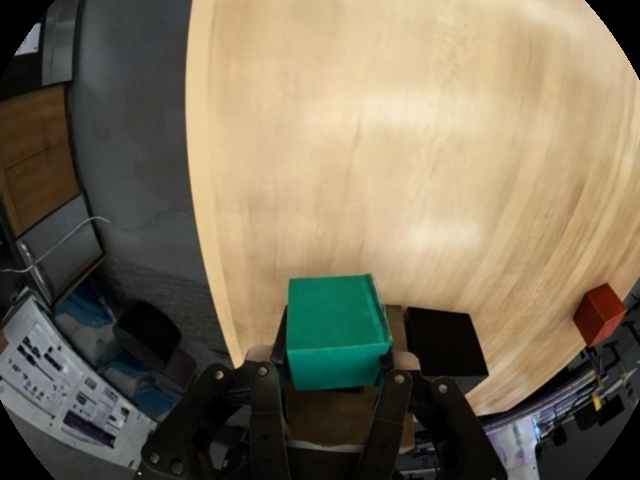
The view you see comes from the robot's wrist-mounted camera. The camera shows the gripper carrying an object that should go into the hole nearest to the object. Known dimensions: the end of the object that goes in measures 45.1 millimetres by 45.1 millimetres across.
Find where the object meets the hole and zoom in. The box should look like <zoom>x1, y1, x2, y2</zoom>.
<zoom>250, 270, 420, 440</zoom>
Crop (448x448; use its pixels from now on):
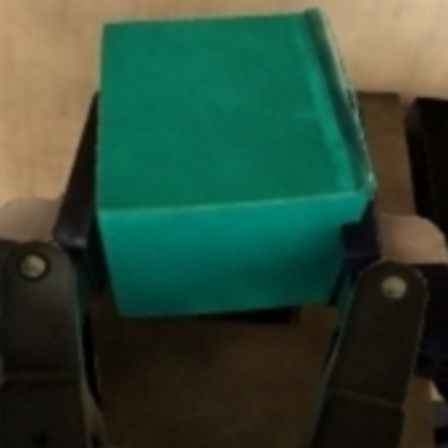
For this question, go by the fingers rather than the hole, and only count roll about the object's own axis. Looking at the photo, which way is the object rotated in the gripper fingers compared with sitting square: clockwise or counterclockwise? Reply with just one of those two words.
counterclockwise
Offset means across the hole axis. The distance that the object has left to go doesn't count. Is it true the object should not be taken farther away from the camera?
No
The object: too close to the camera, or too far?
Too close
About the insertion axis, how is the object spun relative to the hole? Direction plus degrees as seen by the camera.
CCW 11°
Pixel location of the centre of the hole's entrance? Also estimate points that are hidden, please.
(216, 237)
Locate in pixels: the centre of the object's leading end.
(217, 224)
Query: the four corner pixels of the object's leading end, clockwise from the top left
(118, 151), (297, 140), (333, 300), (118, 318)
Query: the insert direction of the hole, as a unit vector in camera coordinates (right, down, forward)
[-0.01, 0.84, 0.54]
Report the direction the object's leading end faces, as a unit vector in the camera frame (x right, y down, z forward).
[0.00, 0.84, 0.54]
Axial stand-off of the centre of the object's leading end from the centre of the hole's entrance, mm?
20.9 mm
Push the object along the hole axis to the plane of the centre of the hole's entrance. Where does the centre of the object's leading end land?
(213, 264)
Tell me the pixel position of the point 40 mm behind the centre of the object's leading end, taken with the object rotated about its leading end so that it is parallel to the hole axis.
(227, 112)
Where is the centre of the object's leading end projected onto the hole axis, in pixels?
(220, 194)
